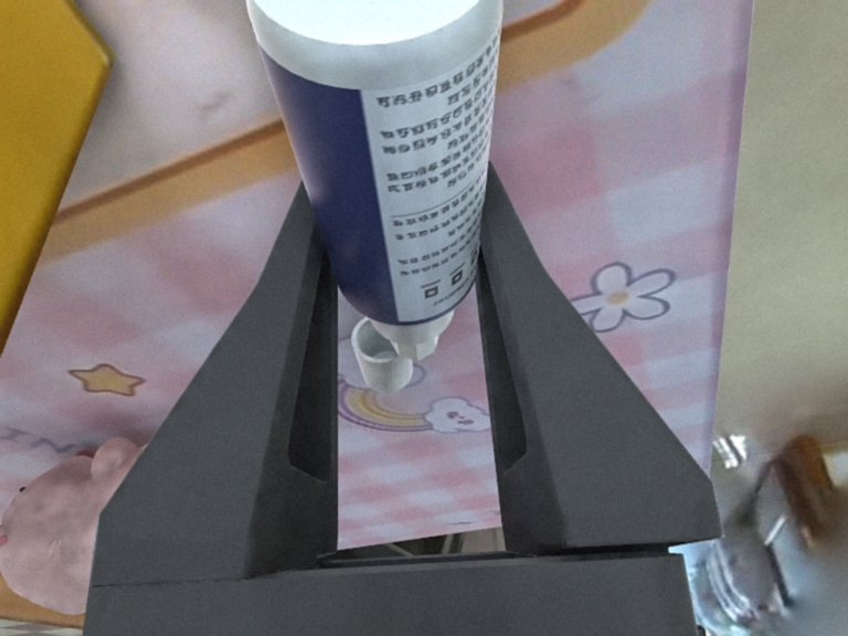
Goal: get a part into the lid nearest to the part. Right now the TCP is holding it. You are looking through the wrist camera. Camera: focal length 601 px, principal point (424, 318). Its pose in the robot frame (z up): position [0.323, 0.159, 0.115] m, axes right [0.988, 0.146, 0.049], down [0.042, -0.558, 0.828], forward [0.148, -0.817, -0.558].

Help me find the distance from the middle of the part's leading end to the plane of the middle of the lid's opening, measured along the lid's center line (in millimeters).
11
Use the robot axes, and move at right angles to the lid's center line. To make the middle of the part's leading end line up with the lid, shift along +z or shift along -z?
-z
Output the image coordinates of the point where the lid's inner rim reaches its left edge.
(356, 340)
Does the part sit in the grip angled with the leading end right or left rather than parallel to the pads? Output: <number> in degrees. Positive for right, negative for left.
0
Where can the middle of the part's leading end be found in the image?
(414, 338)
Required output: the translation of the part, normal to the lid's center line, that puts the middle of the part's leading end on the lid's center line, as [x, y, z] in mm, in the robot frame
[-10.5, -2.0, -8.0]
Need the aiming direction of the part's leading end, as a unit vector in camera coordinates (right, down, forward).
[0.03, 0.43, 0.90]
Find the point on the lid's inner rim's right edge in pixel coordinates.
(406, 333)
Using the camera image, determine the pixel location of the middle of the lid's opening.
(381, 336)
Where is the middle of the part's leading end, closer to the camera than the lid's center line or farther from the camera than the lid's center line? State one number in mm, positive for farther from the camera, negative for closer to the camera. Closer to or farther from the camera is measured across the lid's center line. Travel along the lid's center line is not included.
-9
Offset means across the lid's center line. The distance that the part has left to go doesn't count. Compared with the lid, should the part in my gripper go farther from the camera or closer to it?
It should go farther from the camera.
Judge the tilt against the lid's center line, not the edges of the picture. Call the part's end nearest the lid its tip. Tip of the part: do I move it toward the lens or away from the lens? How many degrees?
Toward the lens, 8°
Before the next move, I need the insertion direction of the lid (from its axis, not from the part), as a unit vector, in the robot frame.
[0.19, -0.98, 0.00]
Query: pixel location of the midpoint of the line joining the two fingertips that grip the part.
(399, 179)
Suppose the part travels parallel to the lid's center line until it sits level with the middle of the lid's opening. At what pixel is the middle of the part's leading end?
(416, 357)
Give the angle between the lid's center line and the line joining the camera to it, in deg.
33
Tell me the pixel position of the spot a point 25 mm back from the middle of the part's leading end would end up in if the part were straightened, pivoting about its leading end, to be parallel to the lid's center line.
(409, 285)
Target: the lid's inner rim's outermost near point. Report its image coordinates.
(384, 358)
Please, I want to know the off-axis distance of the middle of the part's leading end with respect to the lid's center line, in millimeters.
13
